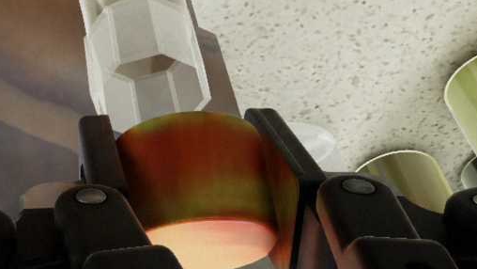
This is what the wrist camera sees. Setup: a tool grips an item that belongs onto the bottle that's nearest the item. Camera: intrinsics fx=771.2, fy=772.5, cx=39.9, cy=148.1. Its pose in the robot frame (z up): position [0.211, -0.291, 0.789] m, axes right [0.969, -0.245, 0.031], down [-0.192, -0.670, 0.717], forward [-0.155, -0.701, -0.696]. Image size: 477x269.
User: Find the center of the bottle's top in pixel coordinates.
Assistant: [150, 96]
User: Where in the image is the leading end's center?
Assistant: [183, 146]
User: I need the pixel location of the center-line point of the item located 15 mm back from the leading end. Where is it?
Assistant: [192, 213]
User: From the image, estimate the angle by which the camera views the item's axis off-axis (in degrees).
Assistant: 63
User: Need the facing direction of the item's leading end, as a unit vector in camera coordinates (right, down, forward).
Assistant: [-0.03, -0.89, 0.46]
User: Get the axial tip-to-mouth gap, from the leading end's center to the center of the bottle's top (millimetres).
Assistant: 9.5
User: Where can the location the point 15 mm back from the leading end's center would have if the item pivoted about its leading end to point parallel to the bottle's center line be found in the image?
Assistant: [196, 202]
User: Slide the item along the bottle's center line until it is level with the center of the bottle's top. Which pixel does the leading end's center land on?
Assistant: [176, 114]
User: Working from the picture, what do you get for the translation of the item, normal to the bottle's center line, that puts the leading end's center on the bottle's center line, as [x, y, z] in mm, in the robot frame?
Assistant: [-4.6, 6.8, 0.0]
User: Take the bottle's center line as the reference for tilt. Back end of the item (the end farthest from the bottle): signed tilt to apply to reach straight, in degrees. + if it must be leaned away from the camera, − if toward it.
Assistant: -16°
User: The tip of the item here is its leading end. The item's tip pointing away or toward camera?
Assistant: toward
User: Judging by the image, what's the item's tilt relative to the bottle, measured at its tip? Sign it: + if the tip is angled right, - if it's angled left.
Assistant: 4°
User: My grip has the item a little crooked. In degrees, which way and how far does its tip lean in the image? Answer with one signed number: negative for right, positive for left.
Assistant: -4°
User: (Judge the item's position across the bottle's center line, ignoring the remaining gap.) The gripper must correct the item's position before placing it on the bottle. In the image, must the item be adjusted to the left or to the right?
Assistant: To the left
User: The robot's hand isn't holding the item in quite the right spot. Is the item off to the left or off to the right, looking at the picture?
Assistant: It's off to the right.
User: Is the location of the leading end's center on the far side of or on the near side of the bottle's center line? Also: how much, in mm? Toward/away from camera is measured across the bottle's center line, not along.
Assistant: 6.9 mm to the far side
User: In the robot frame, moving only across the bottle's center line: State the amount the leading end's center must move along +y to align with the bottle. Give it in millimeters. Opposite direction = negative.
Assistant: 6.8
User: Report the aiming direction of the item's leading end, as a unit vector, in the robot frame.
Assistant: [0.07, 0.27, -0.96]
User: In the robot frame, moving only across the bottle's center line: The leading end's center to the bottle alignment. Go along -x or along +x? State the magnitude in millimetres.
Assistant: 4.6 mm -x
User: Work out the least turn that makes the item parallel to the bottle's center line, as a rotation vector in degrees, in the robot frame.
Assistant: [-16, 4, 0]
